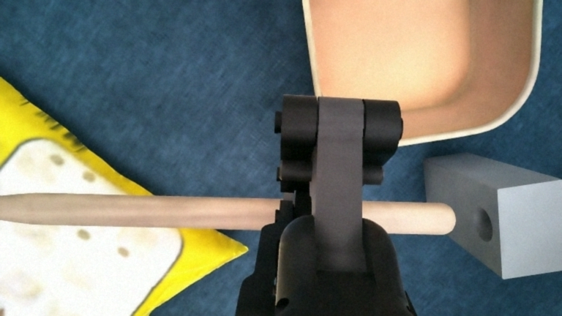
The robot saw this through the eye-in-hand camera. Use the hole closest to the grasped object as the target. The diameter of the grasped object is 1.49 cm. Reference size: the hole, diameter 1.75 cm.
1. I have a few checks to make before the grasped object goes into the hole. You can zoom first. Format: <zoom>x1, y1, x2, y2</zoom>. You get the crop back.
<zoom>330, 96, 550, 316</zoom>
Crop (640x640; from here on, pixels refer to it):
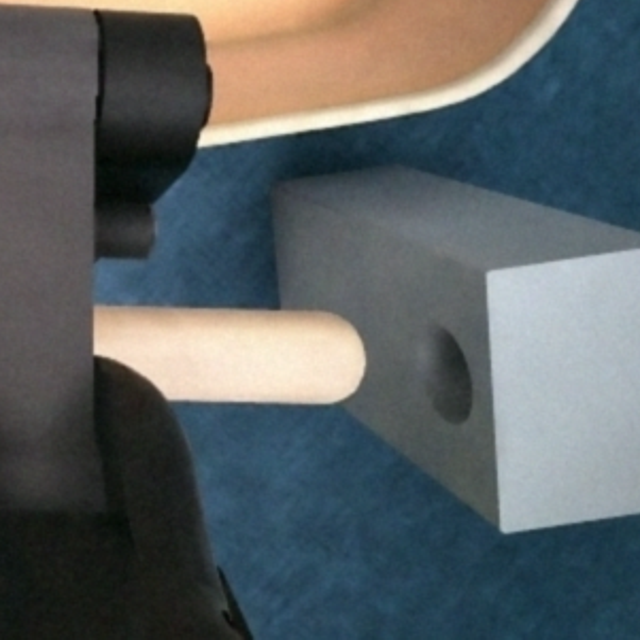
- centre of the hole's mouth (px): (443, 373)
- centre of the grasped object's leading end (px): (353, 358)
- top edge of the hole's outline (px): (430, 323)
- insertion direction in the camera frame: [0.99, -0.15, 0.01]
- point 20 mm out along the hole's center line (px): (330, 390)
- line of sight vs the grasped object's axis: 62 deg
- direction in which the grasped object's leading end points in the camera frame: [1.00, 0.04, 0.07]
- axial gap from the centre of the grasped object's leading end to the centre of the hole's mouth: 19 mm
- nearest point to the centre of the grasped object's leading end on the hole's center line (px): (335, 389)
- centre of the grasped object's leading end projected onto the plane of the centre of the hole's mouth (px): (466, 341)
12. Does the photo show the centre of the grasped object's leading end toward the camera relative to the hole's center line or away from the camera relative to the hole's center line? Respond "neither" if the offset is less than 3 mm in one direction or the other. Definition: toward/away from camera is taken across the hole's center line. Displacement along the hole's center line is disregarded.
toward
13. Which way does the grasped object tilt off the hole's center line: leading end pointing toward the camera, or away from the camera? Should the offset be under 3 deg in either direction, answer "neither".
away
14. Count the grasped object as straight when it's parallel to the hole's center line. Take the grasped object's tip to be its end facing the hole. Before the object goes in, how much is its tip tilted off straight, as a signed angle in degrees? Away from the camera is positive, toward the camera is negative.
+6°
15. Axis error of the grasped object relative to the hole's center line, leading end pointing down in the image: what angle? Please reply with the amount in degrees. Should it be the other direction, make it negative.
9
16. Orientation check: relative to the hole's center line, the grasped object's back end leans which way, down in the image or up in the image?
up
